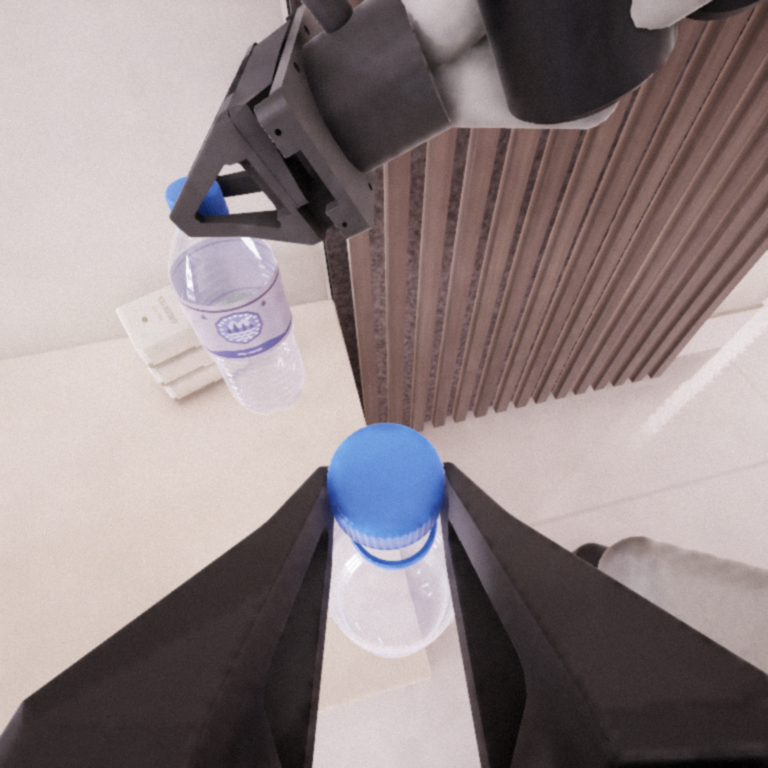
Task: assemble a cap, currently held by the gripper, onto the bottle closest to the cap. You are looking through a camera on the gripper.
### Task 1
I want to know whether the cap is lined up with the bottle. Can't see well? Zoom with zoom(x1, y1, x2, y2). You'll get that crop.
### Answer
zoom(290, 420, 520, 650)
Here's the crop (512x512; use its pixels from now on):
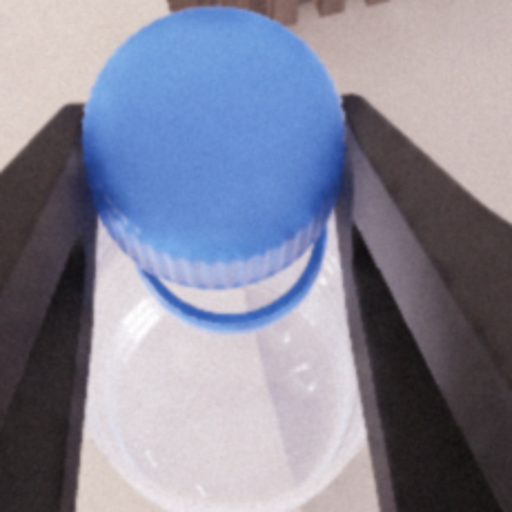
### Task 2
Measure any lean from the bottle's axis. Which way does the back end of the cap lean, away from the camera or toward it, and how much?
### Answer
Toward the camera, 3.9 degrees.
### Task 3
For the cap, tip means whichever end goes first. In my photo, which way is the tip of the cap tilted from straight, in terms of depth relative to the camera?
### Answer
Away from the camera
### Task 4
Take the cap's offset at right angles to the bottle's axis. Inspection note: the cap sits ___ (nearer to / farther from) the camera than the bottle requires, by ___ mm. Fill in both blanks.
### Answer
Nearer to, 3.1 mm
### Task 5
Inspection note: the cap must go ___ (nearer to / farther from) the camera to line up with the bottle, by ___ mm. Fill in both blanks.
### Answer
Farther from, 3.1 mm
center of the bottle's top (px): (228, 199)
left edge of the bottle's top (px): (136, 199)
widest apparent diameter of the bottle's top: 184 px
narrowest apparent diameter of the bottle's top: 178 px
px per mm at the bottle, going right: 7.1
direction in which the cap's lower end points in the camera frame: [0.01, 0.51, 0.86]
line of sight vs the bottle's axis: 18.4°
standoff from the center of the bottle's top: 23.9 mm
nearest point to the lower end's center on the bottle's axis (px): (229, 133)
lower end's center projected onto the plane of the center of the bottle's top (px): (216, 221)
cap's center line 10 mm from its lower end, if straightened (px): (213, 125)
